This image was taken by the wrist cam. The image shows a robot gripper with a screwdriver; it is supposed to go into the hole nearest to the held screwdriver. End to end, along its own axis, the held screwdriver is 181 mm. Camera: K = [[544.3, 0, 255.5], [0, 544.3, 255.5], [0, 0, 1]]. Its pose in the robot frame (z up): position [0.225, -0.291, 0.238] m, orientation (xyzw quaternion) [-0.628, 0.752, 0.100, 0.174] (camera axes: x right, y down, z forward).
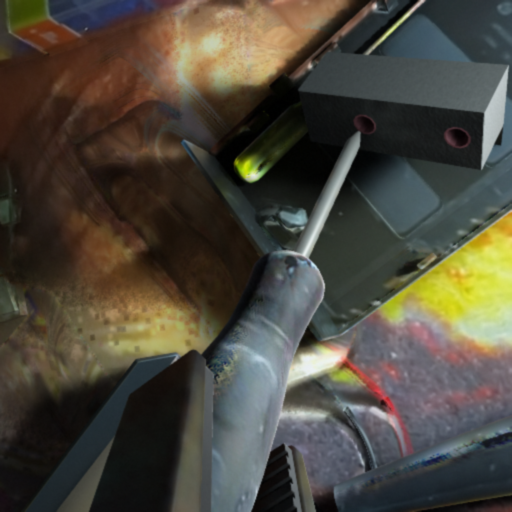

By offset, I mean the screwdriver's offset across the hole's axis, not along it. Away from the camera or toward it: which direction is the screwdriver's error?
Away from the camera.

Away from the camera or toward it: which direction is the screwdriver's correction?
Toward the camera.

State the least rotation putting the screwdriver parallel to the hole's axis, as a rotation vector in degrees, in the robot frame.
[-9, -5, -7]

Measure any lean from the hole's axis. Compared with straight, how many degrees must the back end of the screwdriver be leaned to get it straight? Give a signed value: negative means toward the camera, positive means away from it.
+12°

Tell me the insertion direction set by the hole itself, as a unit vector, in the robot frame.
[0.71, -0.44, -0.55]

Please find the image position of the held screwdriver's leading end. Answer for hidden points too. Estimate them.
(358, 132)

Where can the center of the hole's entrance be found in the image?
(364, 124)

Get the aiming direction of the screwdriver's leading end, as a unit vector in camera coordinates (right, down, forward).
[0.39, -0.68, 0.62]

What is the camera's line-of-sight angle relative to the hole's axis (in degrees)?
46

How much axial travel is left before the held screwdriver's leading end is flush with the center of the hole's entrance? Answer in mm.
3.7 mm

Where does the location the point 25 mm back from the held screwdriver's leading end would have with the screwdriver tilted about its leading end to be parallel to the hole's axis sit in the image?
(330, 175)
